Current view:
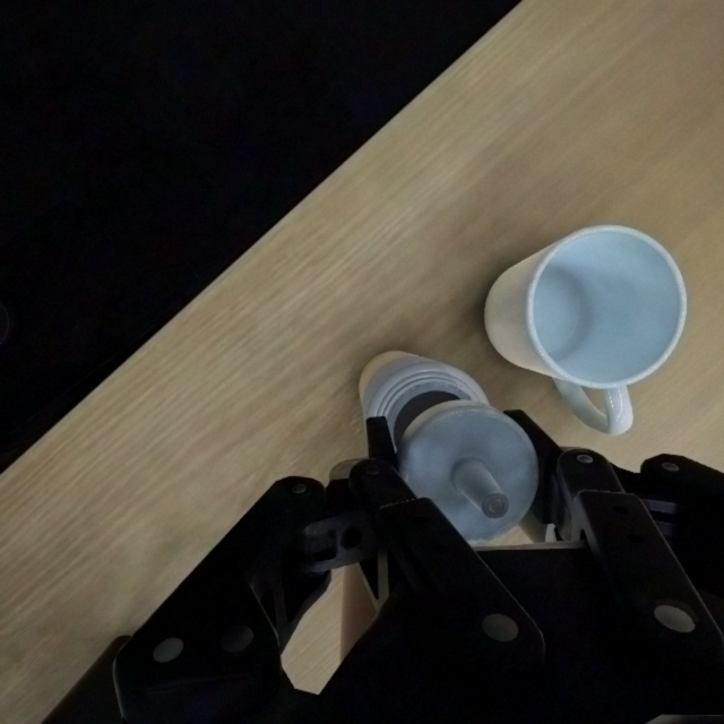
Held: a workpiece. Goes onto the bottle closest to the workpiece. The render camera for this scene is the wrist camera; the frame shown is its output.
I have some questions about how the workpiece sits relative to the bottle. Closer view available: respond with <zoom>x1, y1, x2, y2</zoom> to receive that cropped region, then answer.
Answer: <zoom>300, 360, 540, 600</zoom>
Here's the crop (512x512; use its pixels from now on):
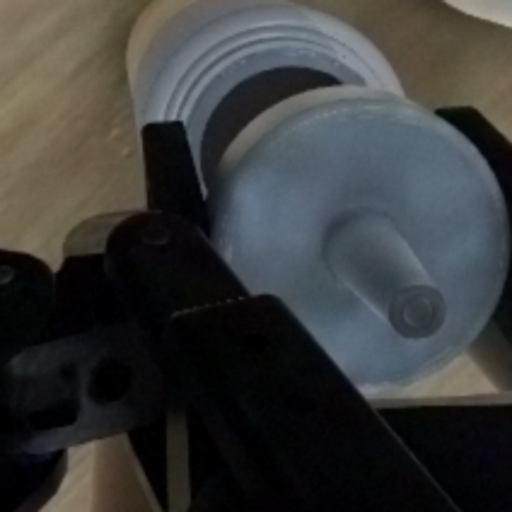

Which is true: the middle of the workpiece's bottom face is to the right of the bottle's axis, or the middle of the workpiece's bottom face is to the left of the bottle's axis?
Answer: right

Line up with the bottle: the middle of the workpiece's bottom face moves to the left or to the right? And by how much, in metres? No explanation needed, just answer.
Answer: left, 0.0029 m

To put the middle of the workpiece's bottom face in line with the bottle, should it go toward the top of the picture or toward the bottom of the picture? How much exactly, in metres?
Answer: up, 0.0046 m

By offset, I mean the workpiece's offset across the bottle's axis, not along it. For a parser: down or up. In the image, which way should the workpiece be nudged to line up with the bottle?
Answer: up

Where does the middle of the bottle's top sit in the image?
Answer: (291, 157)

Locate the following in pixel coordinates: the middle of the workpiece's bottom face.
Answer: (344, 226)

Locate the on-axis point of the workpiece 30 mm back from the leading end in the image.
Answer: (408, 300)

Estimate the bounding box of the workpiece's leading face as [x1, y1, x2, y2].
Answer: [202, 85, 484, 364]

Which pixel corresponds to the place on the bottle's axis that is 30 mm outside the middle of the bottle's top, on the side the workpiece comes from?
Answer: (332, 203)

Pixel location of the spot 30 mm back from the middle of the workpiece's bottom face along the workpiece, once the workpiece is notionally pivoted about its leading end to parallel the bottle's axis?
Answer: (407, 299)

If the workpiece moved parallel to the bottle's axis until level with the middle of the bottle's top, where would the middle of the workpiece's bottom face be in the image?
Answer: (309, 185)
